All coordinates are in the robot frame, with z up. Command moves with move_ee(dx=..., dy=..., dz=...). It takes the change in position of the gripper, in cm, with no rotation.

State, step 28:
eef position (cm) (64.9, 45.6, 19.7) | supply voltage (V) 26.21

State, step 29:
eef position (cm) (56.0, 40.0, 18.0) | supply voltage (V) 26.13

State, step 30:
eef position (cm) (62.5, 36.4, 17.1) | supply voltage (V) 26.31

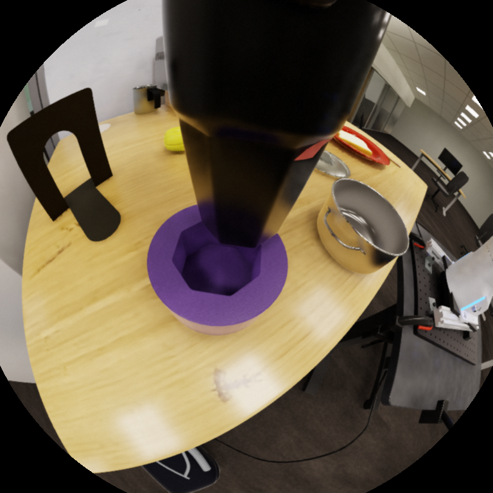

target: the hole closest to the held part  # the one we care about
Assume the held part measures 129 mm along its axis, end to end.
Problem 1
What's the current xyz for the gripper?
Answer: (62.5, 36.4, 17.1)
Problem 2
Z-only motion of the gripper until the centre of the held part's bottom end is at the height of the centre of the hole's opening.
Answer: move_ee(dx=0.0, dy=0.0, dz=-2.0)
